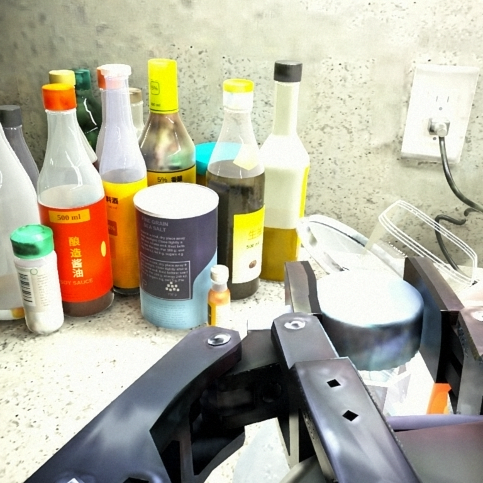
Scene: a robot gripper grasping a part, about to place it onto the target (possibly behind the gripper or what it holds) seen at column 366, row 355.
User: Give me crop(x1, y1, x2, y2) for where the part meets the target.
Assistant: crop(250, 270, 460, 480)
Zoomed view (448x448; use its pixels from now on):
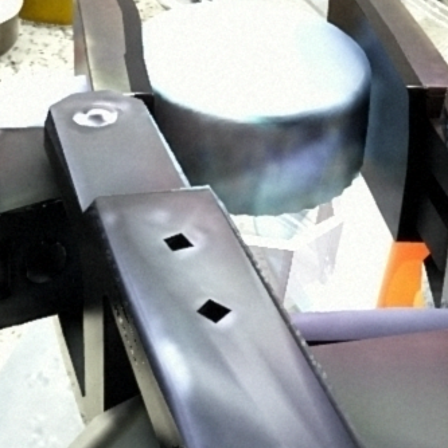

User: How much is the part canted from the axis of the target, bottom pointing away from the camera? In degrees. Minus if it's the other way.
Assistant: -1
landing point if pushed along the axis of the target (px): (232, 182)
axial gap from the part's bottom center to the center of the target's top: 7 mm
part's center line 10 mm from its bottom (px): (243, 81)

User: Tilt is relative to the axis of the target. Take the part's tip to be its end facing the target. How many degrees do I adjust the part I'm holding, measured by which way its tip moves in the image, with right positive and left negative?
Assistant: -4°

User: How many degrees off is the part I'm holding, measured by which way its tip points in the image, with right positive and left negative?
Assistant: 4°
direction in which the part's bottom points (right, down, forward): [0.04, 0.91, 0.42]
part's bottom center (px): (239, 143)
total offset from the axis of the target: 2 mm
